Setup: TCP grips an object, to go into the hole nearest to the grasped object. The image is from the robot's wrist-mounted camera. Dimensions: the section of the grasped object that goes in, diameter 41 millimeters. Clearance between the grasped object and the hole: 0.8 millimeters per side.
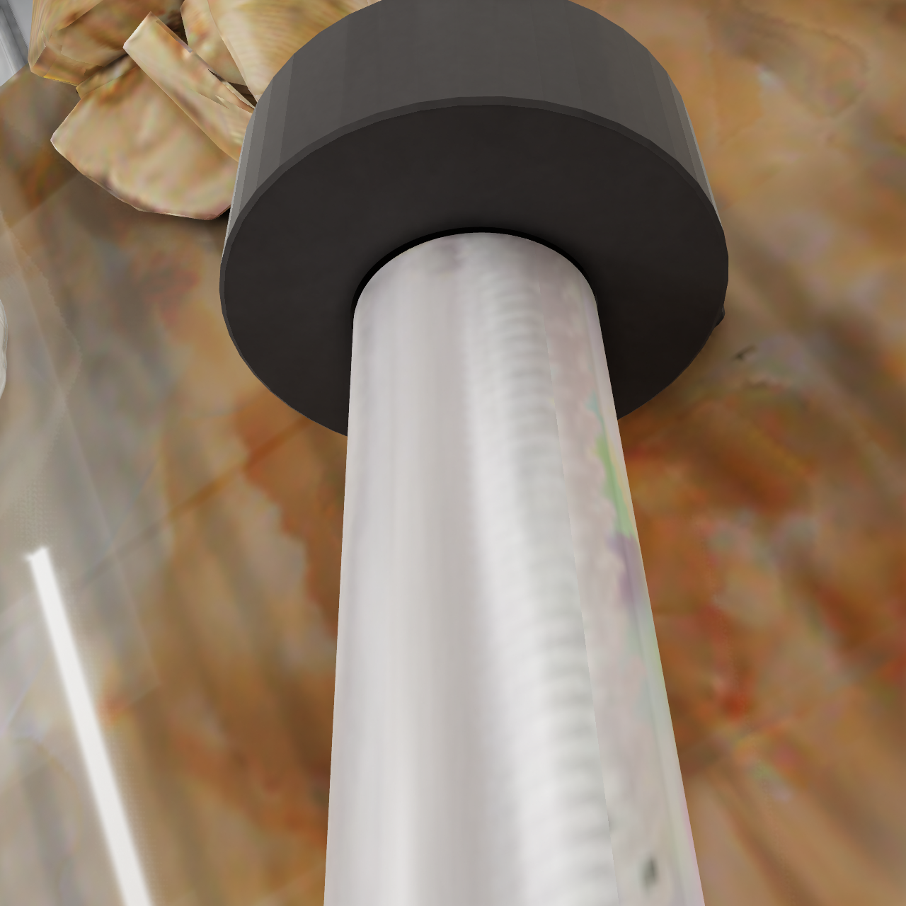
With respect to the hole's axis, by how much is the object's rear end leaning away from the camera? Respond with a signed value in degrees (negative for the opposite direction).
-1

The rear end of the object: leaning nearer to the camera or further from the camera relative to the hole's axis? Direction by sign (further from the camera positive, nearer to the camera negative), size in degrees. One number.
-1

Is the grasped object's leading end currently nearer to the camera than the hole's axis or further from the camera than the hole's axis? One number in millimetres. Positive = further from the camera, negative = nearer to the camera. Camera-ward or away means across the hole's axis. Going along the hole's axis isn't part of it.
-1.9

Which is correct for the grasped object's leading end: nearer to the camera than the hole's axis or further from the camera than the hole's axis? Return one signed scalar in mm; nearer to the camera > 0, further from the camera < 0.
1.9

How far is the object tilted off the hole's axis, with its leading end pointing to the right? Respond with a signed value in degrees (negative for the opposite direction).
0

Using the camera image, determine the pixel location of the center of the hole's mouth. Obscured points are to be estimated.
[473, 322]

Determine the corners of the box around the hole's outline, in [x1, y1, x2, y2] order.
[350, 227, 597, 397]

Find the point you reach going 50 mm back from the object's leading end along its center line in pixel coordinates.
[492, 591]

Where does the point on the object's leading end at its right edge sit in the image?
[595, 315]

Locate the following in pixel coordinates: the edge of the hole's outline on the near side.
[468, 227]

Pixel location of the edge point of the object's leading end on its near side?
[469, 228]

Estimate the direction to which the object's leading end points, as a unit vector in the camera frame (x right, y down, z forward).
[-0.03, -0.82, 0.57]

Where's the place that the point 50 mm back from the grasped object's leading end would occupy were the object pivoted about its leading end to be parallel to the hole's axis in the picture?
[489, 594]

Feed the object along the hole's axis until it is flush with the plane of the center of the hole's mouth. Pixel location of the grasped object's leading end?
[474, 314]
